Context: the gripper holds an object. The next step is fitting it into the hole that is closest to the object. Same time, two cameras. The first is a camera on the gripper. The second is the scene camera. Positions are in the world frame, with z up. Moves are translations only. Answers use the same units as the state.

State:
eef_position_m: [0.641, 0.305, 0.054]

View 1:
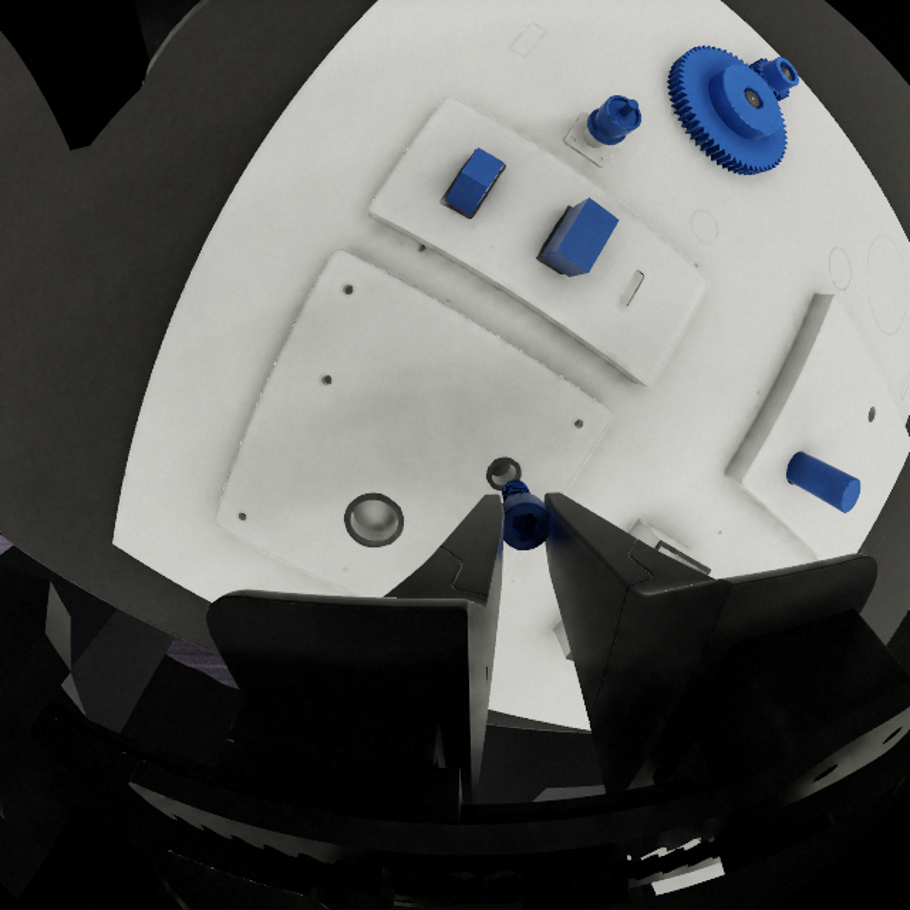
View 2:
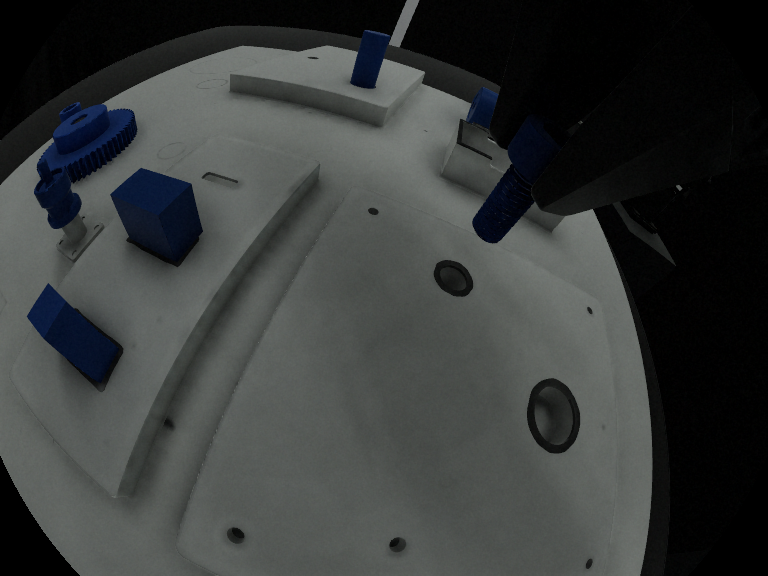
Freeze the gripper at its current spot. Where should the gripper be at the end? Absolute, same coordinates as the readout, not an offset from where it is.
[0.641, 0.305, 0.054]
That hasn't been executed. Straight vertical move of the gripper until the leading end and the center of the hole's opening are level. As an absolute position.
[0.641, 0.305, 0.033]
